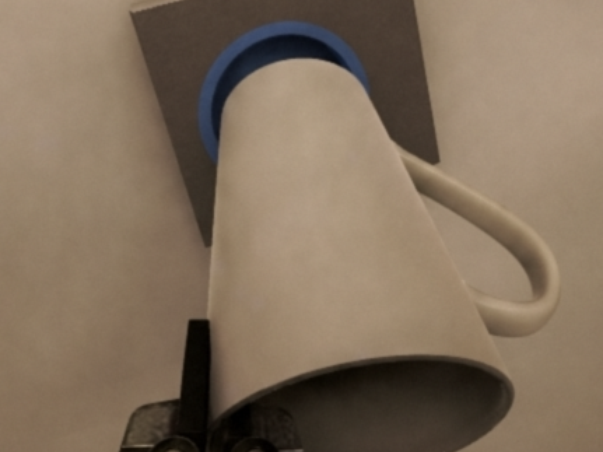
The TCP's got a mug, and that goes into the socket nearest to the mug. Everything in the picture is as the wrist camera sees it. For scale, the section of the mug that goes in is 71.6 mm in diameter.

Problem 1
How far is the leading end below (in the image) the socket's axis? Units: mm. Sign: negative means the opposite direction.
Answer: 0.0
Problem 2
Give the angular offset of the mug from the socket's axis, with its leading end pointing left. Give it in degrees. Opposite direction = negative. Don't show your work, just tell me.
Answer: -7
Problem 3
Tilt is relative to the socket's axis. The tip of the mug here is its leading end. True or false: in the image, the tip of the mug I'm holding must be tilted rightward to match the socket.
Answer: False
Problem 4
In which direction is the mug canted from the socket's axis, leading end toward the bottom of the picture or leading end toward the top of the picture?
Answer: up
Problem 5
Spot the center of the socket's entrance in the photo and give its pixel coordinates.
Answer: [287, 109]
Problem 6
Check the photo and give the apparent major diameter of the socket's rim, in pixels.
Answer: 153 px
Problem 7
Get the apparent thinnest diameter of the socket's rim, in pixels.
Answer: 140 px
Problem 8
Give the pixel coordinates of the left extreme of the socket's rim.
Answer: [211, 115]
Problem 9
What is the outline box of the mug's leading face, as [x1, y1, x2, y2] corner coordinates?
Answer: [221, 57, 368, 170]
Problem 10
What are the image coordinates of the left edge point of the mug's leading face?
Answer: [220, 118]
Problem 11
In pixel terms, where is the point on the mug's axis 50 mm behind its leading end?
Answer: [312, 203]
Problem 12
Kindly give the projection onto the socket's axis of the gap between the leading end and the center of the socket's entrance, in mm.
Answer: 14.8 mm
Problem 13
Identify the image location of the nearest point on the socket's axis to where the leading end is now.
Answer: [296, 118]
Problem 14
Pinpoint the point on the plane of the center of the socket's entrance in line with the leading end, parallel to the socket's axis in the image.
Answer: [287, 110]
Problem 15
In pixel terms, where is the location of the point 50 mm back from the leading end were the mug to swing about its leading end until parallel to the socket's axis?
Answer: [333, 157]
